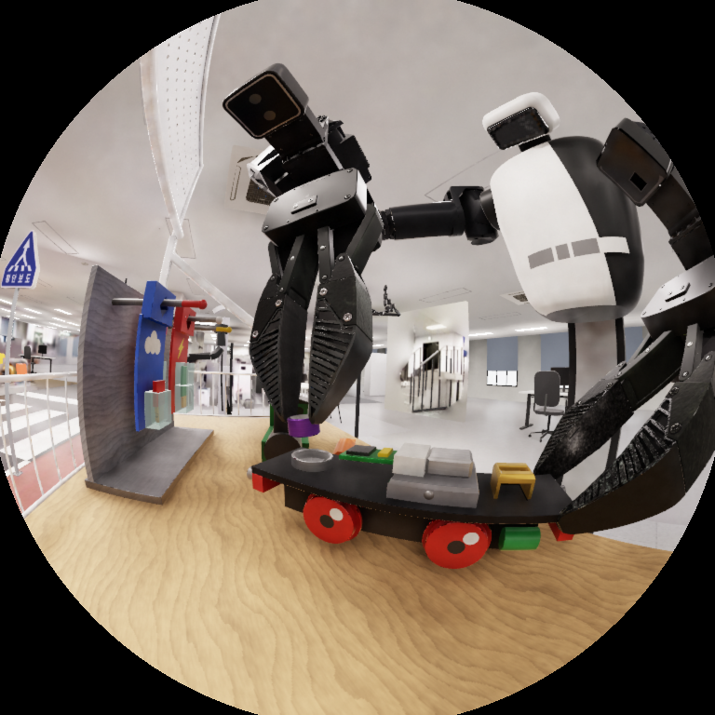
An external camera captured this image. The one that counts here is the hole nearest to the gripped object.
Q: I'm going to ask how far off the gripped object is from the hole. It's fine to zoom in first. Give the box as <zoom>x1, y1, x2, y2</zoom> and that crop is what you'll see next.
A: <zoom>260, 380, 360, 480</zoom>
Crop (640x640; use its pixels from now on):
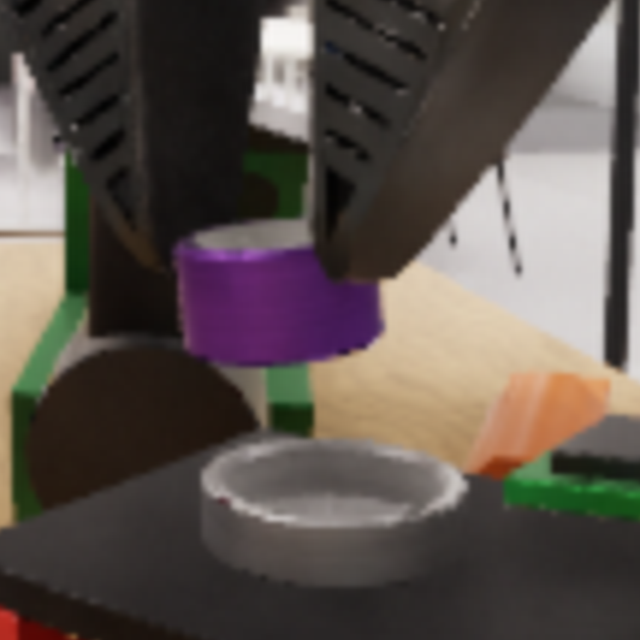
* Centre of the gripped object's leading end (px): (285, 343)
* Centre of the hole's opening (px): (334, 478)
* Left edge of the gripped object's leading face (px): (185, 350)
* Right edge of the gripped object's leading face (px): (385, 335)
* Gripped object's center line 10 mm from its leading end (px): (274, 234)
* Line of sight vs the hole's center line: 71°
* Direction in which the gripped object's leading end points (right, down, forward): [0.08, 1.00, -0.05]
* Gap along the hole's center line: 10.8 mm
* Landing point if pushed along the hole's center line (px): (284, 457)
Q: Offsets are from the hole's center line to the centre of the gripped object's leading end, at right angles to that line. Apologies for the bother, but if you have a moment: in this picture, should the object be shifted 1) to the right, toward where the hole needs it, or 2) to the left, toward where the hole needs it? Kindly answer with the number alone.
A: 1
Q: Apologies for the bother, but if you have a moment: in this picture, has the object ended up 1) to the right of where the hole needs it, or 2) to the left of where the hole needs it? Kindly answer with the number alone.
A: 2
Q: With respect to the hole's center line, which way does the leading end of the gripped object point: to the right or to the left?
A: Right
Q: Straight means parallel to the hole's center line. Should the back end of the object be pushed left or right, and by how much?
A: Right, 7°
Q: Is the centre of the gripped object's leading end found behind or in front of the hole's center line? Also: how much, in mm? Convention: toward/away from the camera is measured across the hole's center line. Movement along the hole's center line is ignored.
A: Behind, 5.4 mm
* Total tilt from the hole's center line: 7°
